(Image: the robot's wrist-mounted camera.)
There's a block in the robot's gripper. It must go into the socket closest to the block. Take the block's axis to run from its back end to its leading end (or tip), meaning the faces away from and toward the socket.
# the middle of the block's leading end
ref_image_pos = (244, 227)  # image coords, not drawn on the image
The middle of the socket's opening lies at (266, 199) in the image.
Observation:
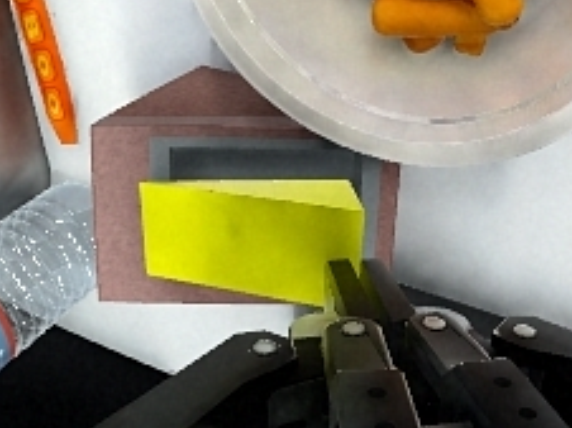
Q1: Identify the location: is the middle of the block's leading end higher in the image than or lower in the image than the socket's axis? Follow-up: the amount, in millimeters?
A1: Lower, 0.6 mm
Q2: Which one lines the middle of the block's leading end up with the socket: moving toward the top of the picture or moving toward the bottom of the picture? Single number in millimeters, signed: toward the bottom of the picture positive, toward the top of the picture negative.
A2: -0.6
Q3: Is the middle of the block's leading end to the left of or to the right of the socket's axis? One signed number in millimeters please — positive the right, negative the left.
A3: -8.3
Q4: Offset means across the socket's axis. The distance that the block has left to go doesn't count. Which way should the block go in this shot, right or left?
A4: It should go right.
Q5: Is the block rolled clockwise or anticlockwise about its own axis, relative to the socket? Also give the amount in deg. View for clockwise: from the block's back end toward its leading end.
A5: Anticlockwise, 1 deg
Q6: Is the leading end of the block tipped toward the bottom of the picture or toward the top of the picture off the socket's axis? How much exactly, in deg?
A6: Up, 5 deg
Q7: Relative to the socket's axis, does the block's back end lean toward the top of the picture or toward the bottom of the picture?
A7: Down
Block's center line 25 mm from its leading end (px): (247, 263)
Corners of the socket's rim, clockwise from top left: (169, 147), (363, 151), (356, 250), (170, 248)
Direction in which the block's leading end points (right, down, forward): [0.00, -0.40, 0.92]
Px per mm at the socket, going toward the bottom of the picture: 2.8
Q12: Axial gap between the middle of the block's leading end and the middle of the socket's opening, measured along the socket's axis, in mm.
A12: Unclear from nearly end-on: roughly 18 to 41 mm. A side view would help.
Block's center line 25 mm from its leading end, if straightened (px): (247, 255)
